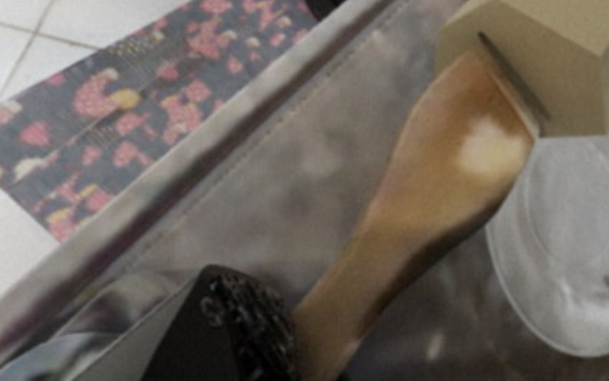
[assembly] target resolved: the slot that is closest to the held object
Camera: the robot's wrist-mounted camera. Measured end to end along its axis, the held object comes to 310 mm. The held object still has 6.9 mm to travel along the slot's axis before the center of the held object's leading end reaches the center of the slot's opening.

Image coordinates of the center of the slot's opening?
(515, 78)
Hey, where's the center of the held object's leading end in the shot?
(509, 84)
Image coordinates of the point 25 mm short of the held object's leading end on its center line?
(490, 111)
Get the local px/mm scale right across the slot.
1.9
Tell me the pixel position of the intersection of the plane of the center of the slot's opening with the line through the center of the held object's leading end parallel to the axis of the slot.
(516, 76)
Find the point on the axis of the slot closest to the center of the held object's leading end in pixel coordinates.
(509, 86)
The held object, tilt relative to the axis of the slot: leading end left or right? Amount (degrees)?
0.6° left
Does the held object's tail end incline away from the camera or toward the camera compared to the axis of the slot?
toward
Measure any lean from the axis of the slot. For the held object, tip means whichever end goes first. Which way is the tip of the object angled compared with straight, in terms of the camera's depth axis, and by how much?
Away from the camera, 16.2°
